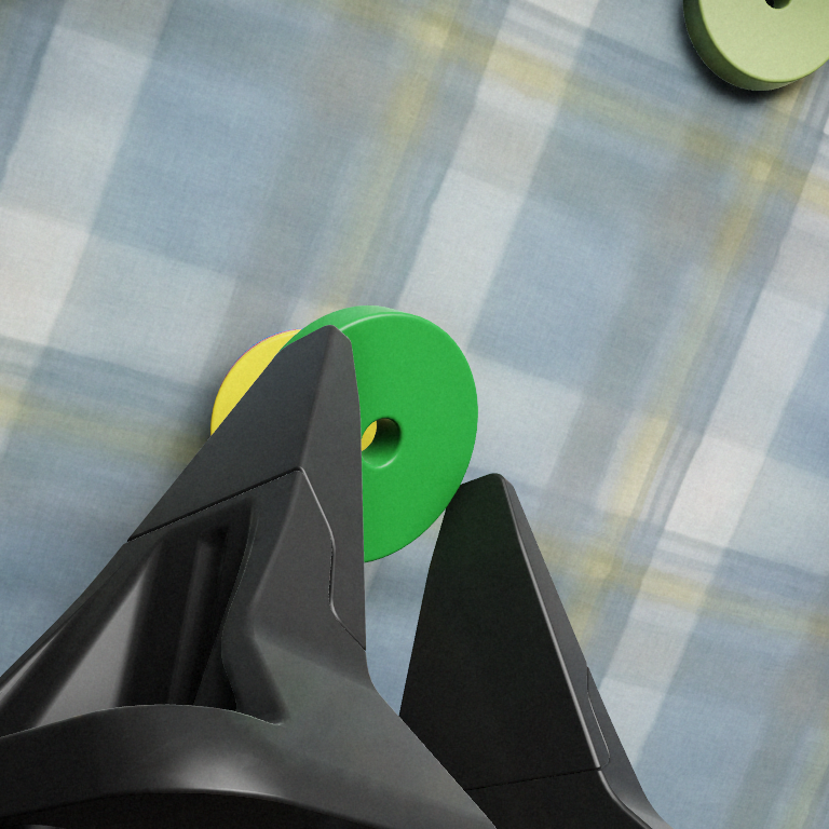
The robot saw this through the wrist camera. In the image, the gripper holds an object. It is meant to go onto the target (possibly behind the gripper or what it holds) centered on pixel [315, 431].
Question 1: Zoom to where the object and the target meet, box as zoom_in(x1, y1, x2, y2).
zoom_in(70, 210, 570, 710)
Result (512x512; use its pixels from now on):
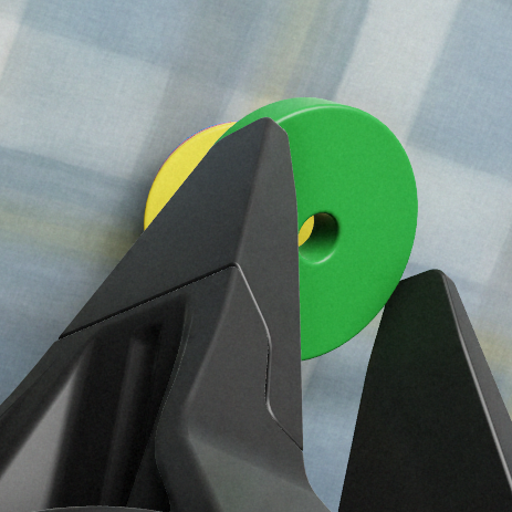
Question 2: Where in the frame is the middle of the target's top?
(251, 226)
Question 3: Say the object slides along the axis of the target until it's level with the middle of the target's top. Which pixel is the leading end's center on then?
(271, 203)
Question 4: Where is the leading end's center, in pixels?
(292, 224)
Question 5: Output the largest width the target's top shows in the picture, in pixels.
212
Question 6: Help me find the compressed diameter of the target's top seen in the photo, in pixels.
205
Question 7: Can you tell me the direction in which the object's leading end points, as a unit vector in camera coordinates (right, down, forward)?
[-0.61, -0.26, 0.75]
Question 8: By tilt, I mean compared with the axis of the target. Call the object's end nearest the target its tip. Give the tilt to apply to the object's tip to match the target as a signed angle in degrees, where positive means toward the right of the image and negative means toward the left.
+26°
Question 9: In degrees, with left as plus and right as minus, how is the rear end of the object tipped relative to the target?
-26°
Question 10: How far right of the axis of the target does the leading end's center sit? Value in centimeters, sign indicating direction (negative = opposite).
0.43
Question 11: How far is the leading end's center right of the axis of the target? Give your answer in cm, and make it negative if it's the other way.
0.43
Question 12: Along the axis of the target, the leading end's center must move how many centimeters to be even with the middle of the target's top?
Can't tell exactly when looking along the axis: roughly 2.00 to 3.80 cm. A side view would settle it.
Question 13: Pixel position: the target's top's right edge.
(354, 223)
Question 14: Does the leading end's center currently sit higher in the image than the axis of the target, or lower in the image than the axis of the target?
Higher
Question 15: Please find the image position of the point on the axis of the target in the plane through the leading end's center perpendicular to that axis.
(266, 253)
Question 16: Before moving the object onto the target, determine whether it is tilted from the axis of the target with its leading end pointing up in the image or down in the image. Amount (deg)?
10° up
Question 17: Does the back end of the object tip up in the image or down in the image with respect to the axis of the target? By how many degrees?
10° down
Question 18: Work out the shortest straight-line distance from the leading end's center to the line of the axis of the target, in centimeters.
0.63
